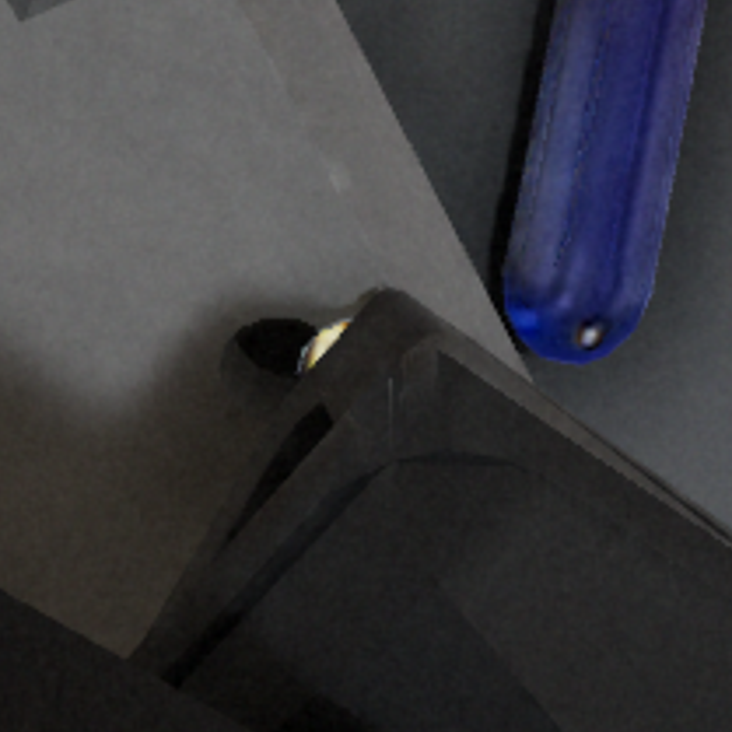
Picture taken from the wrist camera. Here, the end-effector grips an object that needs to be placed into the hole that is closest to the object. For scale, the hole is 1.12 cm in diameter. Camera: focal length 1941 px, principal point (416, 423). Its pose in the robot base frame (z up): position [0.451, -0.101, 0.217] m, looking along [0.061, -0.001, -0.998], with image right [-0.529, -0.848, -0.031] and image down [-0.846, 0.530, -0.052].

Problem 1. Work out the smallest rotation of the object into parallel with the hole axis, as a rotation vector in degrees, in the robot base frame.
[-8, 0, -5]
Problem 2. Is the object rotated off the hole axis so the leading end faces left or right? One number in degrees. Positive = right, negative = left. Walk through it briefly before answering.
Leading end at (356, 362)
10 mm back along its center line: (365, 422)
If it were straight, that would be at (346, 430)
The difference has a component of 17.1 px right
At about 12.55 px/mm, that's 17.1 / 12.55 = 1.4 mm
Its tail end leans asin(1.4 / 10) = 8° that way, so its leading end points left
So: -8
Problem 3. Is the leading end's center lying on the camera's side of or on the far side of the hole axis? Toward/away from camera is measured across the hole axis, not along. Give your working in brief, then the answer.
Leading end at (356, 362), hole at (283, 373)
Gap along the axis ≈ 0.6 mm
Pushed straight in, it lands at (357, 358)
Its miss has a component of 27.2 px towards the camera
Scale that way ≈ 9.86 px/mm
Offset = 27.2 / 9.86 = 2.8 mm
So: Camera's side
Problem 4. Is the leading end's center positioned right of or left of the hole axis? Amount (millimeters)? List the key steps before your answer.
Leading end at (356, 362), hole at (283, 373)
Gap along the axis ≈ 0.6 mm
Pushed straight in, it lands at (357, 358)
Its miss has a component of 69.9 px right
Scale that way ≈ 11.83 px/mm
Offset = 69.9 / 11.83 = 5.9 mm
So: Right, 5.9 mm
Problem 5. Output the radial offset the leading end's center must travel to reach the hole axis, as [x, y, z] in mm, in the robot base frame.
[2.4, 6.0, -1.1]
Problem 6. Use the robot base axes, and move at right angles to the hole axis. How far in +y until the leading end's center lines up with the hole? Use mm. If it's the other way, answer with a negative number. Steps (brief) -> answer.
Move right ≈ -5.9 mm, along [-0.66, -0.74, -0.09]
Move away from the camera ≈ 2.8 mm, along [-0.55, 0.57, -0.60]
y: -5.9 × -0.74 + 2.8 × 0.57 = 6.0 mm
So: 6.0
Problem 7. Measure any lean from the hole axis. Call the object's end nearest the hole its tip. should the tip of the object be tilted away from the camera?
no
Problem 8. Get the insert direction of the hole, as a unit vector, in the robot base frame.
[0.50, -0.35, -0.79]
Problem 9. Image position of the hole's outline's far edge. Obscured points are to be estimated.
(275, 425)
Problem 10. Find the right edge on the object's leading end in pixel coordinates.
(416, 369)
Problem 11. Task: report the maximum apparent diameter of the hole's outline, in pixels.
130 px
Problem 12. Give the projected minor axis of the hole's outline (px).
106 px
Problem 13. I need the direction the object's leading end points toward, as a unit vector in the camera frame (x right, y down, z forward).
[-0.10, -0.50, 0.86]
